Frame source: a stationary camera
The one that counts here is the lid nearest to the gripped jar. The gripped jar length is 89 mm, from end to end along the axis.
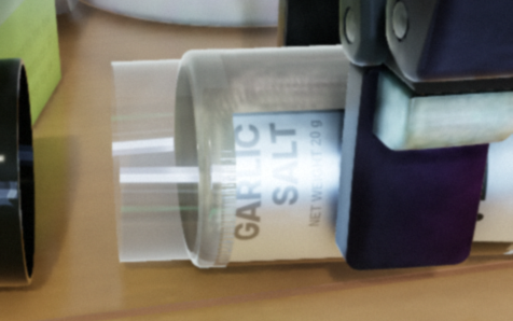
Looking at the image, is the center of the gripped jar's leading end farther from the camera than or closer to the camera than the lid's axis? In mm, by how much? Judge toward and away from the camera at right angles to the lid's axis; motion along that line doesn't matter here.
Can't tell exactly from this view: somewhere between 4.0 mm closer and 9.0 mm farther. A closer look or another angle would help.

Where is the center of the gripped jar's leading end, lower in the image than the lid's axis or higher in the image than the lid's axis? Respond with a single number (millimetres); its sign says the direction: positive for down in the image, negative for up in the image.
-1.2

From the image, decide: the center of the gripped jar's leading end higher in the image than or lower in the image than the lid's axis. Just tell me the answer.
Higher

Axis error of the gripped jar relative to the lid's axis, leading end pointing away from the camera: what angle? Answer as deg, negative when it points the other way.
1

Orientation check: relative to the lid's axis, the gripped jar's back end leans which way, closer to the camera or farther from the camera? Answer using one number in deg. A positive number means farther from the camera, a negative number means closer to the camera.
-1

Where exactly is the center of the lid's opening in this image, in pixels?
(27,170)

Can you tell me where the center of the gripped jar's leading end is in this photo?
(115,161)

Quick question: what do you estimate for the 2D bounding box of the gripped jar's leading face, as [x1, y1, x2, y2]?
[110, 62, 121, 261]

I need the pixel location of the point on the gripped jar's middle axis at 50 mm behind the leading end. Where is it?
(365,151)

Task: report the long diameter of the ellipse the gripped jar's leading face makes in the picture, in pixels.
199 px

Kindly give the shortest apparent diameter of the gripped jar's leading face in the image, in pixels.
7 px

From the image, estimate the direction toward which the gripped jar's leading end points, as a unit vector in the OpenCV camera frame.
[-1.00, 0.04, -0.01]

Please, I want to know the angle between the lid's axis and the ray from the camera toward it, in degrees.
86°

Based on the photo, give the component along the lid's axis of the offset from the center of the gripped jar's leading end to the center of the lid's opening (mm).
17.7 mm

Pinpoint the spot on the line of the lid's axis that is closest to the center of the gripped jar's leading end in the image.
(115,167)

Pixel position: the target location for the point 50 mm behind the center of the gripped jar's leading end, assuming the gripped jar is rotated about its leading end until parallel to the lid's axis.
(364,151)
